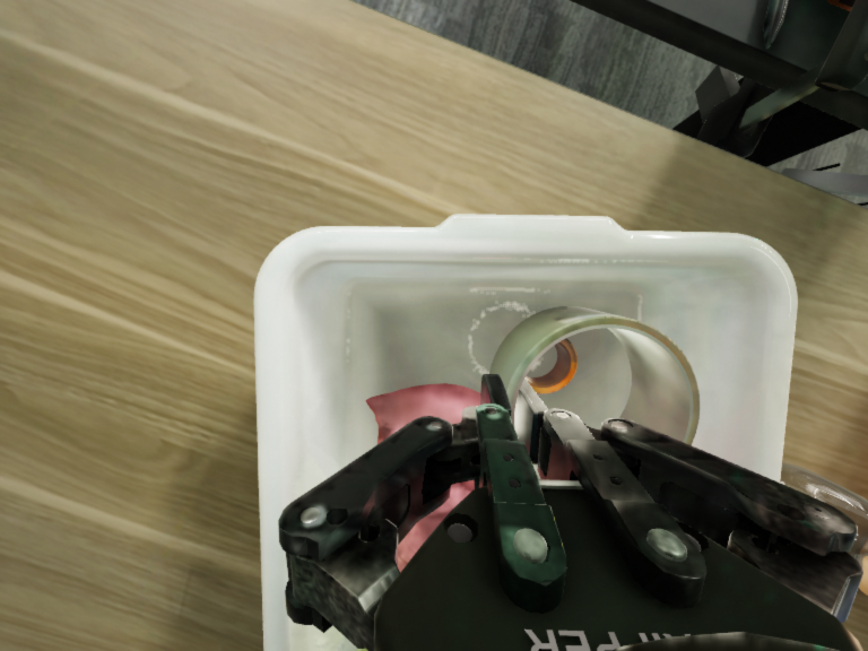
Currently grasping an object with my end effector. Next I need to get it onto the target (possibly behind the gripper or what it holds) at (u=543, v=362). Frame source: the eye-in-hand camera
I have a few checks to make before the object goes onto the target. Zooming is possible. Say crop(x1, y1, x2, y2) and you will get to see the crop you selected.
crop(400, 260, 660, 520)
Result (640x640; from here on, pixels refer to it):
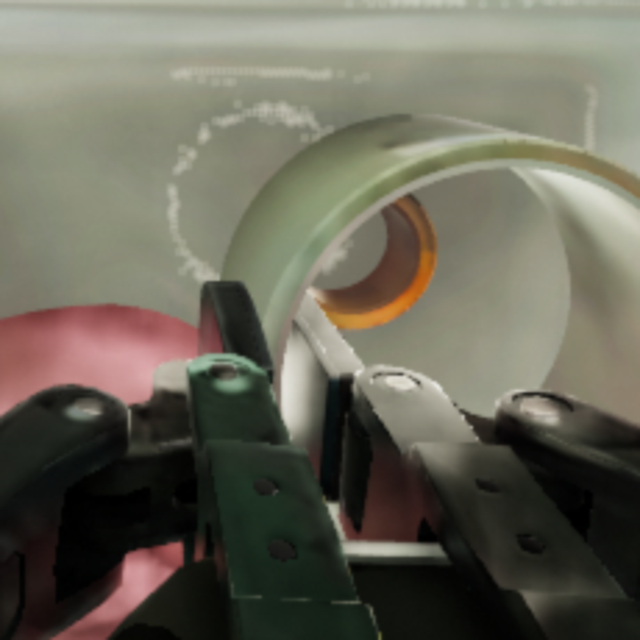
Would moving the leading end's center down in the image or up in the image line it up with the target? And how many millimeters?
2 mm up
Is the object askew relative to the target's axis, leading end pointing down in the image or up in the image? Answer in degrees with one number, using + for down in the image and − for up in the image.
-3
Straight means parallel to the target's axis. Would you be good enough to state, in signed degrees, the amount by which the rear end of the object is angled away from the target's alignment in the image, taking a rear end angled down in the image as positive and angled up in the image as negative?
+3°
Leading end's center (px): x=403, y=304
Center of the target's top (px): x=354, y=252
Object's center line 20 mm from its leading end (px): x=438, y=335
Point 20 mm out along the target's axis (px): x=377, y=267
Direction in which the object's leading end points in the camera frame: [0.01, -0.15, 0.99]
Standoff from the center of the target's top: 49 mm
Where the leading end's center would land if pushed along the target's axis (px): x=341, y=260
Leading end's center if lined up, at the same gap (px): x=419, y=295
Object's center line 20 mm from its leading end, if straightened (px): x=439, y=330
